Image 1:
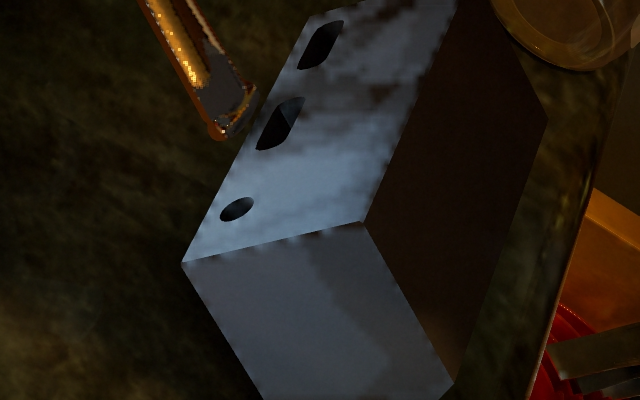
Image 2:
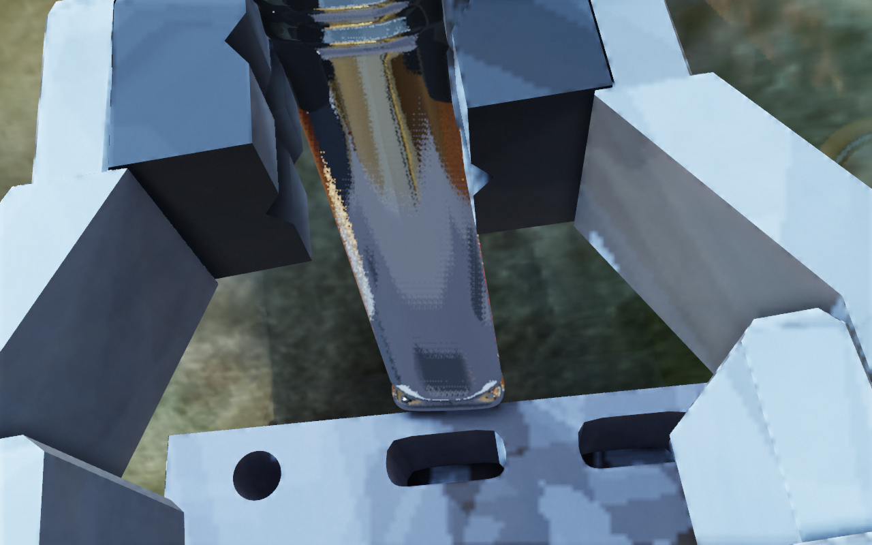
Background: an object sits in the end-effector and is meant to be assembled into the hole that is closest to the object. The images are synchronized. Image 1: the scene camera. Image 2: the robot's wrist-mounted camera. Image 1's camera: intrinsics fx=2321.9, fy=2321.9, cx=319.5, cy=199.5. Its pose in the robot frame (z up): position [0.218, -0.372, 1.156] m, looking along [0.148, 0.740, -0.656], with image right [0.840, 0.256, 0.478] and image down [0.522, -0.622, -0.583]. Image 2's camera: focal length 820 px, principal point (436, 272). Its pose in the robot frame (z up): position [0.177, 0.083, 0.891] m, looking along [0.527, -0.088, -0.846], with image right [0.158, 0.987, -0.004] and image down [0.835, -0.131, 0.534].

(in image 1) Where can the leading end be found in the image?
(240, 123)

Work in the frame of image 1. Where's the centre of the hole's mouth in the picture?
(280, 123)

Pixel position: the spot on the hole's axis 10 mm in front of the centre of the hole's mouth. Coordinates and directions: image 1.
(262, 91)

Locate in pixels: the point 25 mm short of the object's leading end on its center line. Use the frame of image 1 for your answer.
(194, 43)

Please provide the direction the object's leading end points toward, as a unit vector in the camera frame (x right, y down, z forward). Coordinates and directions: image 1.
[0.44, 0.78, 0.44]

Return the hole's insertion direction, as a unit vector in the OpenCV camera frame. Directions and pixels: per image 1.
[0.44, 0.77, 0.45]

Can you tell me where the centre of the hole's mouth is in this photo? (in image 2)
(445, 457)

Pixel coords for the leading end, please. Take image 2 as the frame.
(450, 393)

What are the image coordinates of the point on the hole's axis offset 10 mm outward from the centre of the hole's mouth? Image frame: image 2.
(440, 444)

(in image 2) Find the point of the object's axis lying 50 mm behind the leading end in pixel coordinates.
(422, 283)

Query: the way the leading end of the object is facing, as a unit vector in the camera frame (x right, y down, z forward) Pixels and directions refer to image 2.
[0.09, 0.43, 0.90]

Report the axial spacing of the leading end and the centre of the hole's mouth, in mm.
1.8 mm

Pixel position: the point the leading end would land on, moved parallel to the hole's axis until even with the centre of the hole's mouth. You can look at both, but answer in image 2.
(450, 395)

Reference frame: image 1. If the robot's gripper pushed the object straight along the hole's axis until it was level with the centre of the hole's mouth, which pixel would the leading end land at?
(243, 129)

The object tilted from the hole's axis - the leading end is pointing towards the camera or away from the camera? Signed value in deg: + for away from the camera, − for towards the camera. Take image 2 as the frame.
0

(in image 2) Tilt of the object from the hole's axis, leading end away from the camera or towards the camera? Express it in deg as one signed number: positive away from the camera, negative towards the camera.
0

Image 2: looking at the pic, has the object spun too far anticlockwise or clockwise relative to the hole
clockwise

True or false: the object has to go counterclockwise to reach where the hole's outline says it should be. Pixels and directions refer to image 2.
True.

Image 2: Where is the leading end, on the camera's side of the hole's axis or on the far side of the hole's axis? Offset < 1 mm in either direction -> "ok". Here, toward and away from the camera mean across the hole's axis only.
Far side

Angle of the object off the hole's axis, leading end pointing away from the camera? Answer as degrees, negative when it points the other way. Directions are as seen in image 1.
-1
